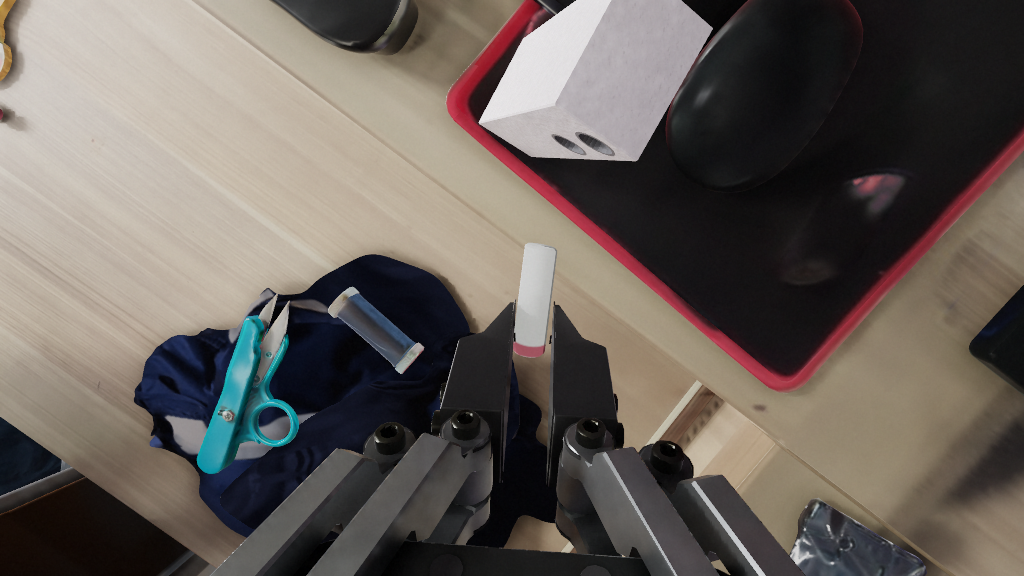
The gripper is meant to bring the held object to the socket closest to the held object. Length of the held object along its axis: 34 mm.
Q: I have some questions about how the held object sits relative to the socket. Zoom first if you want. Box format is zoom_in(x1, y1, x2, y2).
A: zoom_in(350, 80, 690, 420)
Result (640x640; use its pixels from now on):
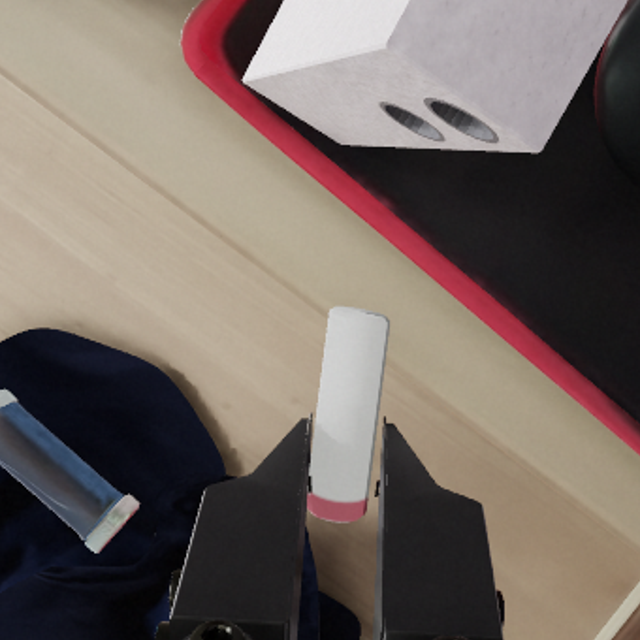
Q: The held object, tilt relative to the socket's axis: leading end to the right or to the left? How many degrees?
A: left, 22°
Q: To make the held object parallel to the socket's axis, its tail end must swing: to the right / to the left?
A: left
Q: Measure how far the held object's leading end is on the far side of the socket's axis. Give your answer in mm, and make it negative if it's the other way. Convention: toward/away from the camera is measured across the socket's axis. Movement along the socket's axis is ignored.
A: 0.4
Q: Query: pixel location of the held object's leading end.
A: (360, 308)
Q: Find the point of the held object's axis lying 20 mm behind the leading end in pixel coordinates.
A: (344, 431)
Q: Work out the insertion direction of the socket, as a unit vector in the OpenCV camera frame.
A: [0.49, -0.87, -0.10]
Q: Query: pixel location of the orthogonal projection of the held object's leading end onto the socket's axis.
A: (357, 306)
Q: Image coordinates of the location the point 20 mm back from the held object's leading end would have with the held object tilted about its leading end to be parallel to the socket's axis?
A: (299, 417)
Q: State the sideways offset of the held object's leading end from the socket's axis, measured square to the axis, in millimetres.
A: 0.7 mm
